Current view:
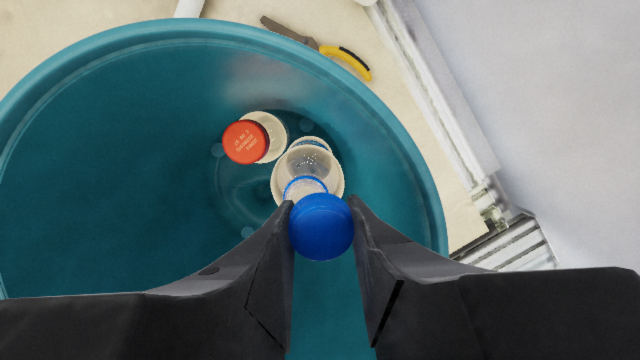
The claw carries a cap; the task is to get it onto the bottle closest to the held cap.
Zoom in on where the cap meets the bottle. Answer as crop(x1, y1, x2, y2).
crop(260, 140, 390, 270)
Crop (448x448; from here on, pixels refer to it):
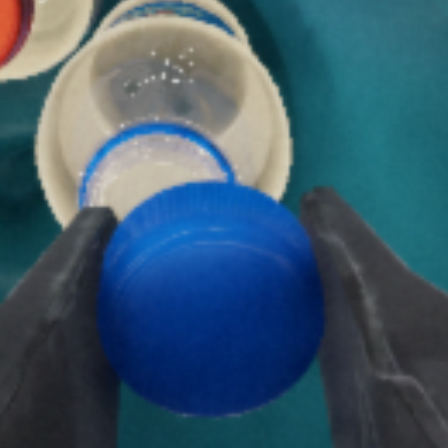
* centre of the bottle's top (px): (157, 221)
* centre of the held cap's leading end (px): (209, 279)
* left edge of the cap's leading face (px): (101, 279)
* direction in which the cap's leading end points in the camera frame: [-0.02, -0.34, 0.94]
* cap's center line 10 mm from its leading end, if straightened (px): (211, 305)
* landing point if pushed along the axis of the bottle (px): (204, 209)
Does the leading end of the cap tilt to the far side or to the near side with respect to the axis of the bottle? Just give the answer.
near side
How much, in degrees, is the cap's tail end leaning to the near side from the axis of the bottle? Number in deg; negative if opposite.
-8
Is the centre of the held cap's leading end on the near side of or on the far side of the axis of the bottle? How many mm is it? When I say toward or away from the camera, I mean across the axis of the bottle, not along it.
near side, 2 mm
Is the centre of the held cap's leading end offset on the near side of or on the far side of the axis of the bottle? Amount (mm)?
near side, 2 mm
